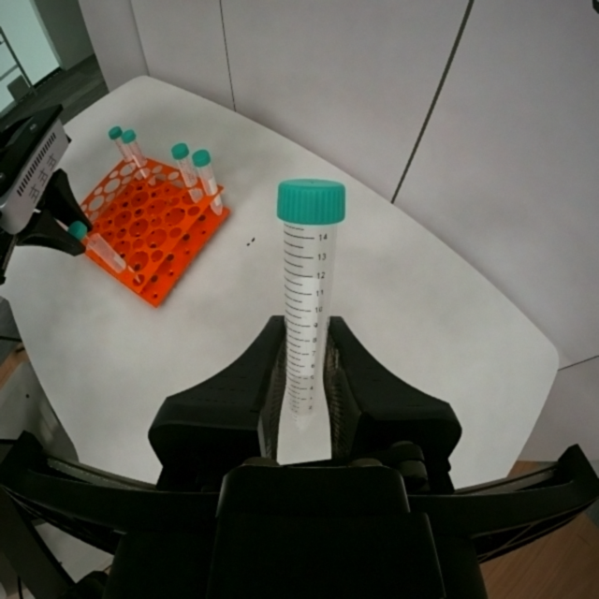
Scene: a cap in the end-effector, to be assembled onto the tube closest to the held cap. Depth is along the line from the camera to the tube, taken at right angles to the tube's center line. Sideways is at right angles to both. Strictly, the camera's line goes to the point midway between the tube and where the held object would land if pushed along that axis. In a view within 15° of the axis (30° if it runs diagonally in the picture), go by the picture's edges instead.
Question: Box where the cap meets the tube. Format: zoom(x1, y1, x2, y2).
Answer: zoom(40, 180, 140, 280)
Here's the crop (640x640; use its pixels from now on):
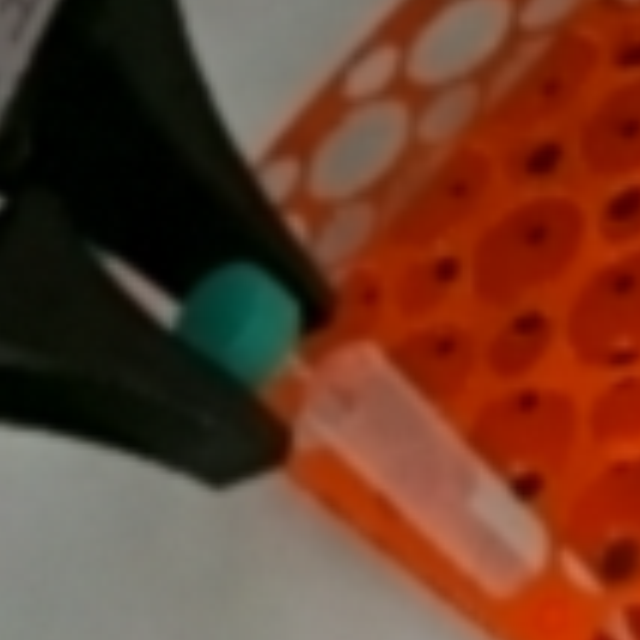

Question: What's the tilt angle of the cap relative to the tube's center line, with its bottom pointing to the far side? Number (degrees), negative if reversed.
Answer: -1
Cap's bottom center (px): [250, 350]
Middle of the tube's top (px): [340, 383]
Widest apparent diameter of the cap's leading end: 133 px
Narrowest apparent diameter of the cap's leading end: 73 px
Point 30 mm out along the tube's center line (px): [245, 285]
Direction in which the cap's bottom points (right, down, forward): [0.02, 0.37, 0.93]
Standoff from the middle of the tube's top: 21.4 mm
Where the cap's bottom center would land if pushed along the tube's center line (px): [318, 418]
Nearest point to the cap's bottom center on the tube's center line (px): [273, 314]
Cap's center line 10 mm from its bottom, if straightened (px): [216, 316]
